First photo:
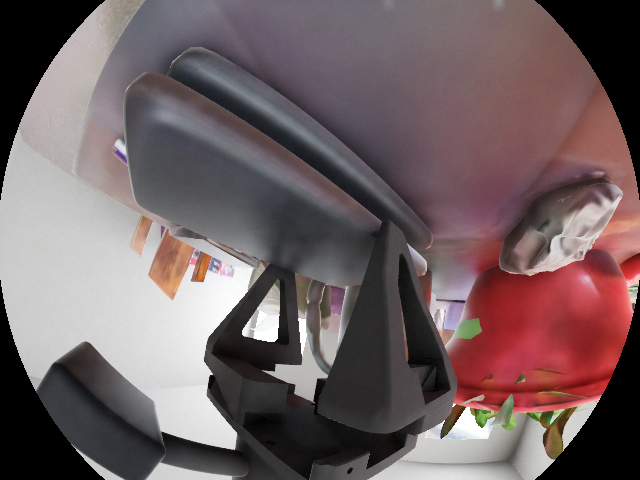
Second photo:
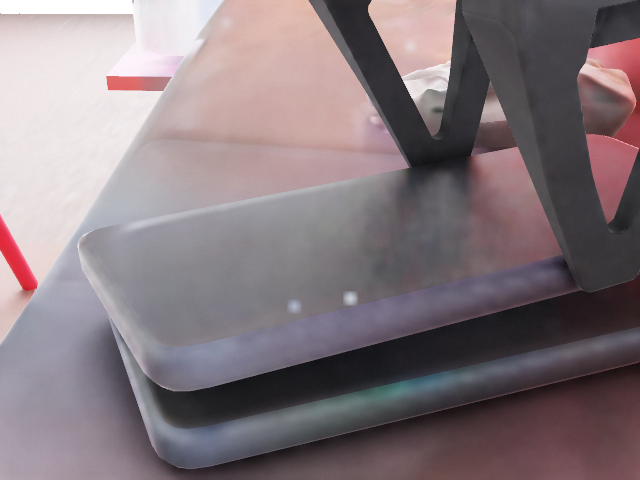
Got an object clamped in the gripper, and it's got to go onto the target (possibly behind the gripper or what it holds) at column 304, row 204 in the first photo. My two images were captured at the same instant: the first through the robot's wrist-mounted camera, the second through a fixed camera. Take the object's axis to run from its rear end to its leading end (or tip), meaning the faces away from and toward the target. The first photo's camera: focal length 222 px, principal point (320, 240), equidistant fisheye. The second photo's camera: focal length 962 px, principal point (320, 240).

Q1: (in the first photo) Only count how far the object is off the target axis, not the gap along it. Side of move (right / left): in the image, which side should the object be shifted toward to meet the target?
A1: Right
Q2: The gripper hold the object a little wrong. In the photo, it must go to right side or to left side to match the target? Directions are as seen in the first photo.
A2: Right side
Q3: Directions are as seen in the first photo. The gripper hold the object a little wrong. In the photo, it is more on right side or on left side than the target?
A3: Left side
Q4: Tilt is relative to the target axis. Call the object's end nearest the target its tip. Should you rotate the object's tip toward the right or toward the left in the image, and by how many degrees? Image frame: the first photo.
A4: Toward the right, 2°
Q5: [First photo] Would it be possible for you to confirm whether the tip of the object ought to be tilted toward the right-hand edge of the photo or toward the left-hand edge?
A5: It ought to be tilted toward the right-hand edge.
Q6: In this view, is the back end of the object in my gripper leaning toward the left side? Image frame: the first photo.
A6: No
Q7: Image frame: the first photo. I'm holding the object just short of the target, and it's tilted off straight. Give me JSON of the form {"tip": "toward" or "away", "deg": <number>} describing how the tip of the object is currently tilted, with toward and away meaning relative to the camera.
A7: {"tip": "away", "deg": 7}
